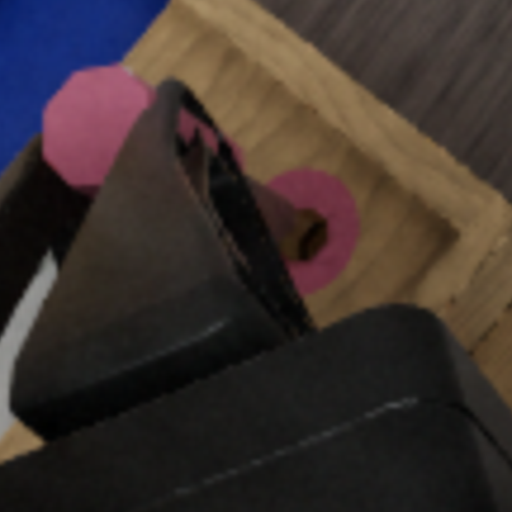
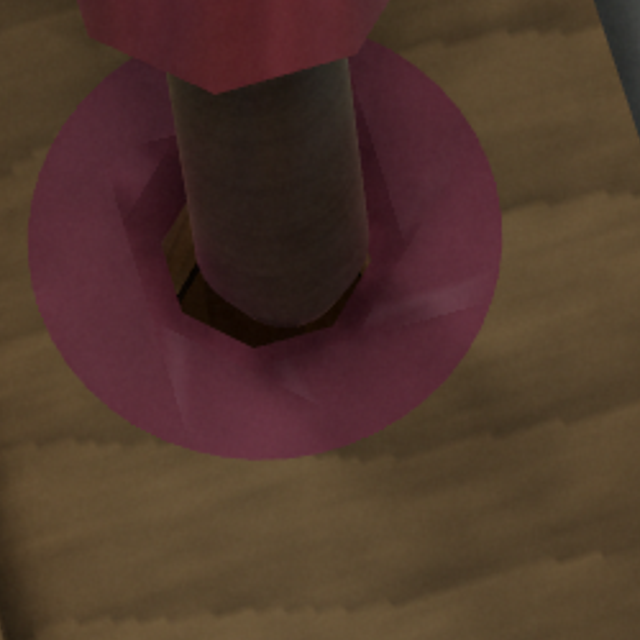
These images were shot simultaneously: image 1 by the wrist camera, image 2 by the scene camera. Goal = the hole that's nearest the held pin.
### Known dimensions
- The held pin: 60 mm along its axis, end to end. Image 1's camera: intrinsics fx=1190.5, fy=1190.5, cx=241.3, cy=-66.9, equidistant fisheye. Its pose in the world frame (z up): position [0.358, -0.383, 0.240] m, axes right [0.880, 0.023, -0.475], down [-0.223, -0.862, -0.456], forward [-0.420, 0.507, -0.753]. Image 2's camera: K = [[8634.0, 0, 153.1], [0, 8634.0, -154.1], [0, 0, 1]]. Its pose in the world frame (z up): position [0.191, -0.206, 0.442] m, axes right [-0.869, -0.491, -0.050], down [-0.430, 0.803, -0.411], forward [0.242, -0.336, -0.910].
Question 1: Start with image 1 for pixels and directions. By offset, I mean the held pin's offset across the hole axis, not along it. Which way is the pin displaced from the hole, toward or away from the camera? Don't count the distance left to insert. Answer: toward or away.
away
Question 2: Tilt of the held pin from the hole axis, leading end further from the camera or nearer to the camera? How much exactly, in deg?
Further, 6°
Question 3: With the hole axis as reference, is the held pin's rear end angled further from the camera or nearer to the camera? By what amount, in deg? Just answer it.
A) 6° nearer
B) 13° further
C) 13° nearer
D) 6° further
A
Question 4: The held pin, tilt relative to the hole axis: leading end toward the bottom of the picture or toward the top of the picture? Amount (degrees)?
Up, 1°
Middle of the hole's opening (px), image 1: [297, 232]
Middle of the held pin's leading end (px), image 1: [281, 221]
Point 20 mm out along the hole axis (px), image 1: [238, 198]
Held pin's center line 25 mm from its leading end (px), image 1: [217, 188]
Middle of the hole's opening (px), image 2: [264, 236]
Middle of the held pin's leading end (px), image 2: [287, 279]
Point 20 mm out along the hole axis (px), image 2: [247, 68]
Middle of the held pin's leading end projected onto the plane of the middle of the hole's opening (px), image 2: [288, 289]
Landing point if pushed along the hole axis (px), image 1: [284, 223]
